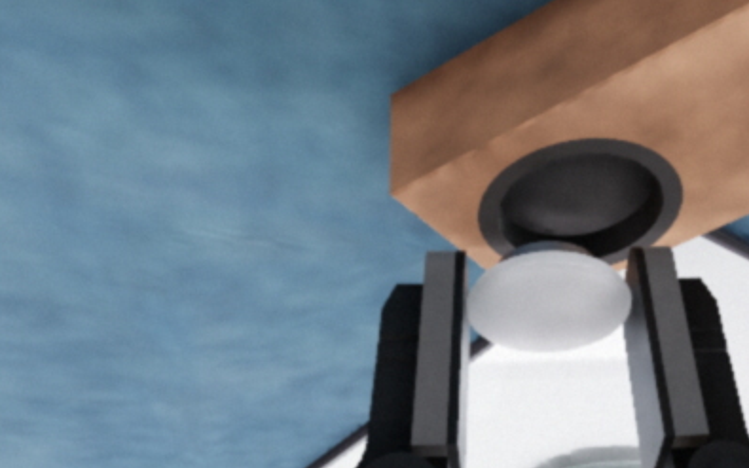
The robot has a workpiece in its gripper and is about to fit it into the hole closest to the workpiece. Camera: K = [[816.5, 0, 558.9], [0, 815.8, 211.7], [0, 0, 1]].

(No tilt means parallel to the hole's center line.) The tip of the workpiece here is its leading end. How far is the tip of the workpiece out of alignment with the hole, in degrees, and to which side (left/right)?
4.0 degrees, right

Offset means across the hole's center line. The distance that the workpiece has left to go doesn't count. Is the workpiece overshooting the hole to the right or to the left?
left

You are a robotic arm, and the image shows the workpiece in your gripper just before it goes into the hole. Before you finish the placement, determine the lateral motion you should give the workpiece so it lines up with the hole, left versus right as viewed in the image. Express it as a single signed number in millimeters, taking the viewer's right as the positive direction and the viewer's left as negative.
+8 mm

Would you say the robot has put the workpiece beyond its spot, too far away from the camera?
No

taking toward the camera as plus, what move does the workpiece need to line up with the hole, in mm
-1 mm

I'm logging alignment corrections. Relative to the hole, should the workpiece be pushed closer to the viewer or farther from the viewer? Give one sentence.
It should be pushed farther from the viewer.
